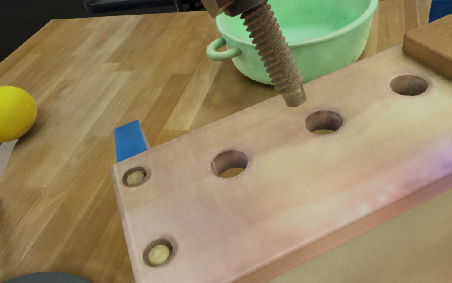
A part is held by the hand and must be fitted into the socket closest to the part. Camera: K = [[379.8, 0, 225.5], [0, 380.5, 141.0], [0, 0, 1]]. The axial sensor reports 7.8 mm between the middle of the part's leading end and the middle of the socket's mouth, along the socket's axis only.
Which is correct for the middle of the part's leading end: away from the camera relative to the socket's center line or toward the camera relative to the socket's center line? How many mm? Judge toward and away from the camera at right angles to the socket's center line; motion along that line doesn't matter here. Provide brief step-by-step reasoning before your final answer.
Lower end at (297, 101), socket at (322, 121)
Gap along the axis ≈ 7.8 mm
Pushed straight in, it lands at (298, 117)
Its miss has a component of 6.3 px away from the camera
Scale that way ≈ 1.65 px/mm
Offset = 6.3 / 1.65 = 3.8 mm
Answer: 3.8 mm away
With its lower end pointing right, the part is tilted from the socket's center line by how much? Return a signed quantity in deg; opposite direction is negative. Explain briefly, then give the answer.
Lower end at (297, 101)
30 mm back along its center line: (265, 33)
If it were straight, that would be at (291, 32)
The difference has a component of 27.5 px left
At about 2.9 px/mm, that's 27.5 / 2.9 = 9.5 mm
Its upper end leans asin(9.5 / 30) = 18° that way, so its lower end points right
Answer: +18
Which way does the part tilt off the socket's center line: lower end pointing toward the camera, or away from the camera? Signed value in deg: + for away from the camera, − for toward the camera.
-11
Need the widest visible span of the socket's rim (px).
37
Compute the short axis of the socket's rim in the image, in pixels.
24
